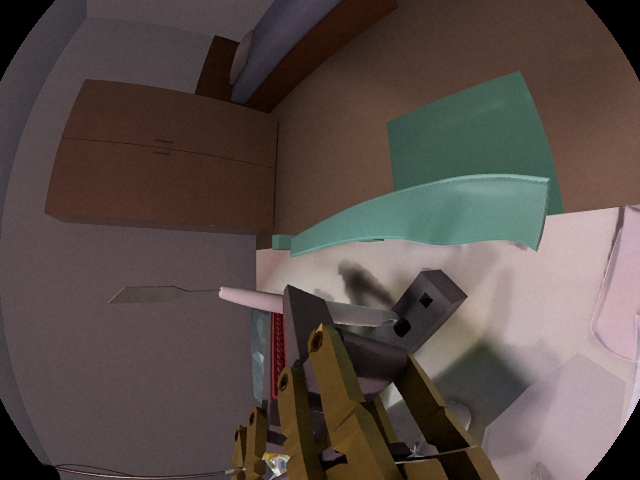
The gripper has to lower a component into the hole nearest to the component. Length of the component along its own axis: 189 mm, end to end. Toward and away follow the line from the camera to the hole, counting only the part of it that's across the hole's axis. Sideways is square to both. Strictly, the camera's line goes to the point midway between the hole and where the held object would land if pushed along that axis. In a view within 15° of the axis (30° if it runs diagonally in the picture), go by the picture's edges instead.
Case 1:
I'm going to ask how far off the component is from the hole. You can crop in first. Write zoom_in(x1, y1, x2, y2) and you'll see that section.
zoom_in(340, 260, 440, 360)
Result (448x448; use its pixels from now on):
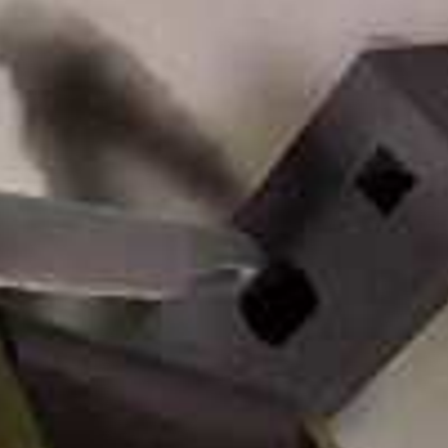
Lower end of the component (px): (247, 265)
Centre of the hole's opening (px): (277, 303)
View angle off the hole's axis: 36°
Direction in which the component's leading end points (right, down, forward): [0.79, 0.28, 0.55]
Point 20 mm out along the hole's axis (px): (212, 327)
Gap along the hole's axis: 3.7 mm
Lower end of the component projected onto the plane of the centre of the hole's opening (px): (258, 261)
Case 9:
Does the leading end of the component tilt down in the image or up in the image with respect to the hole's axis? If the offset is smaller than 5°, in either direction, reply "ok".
Down
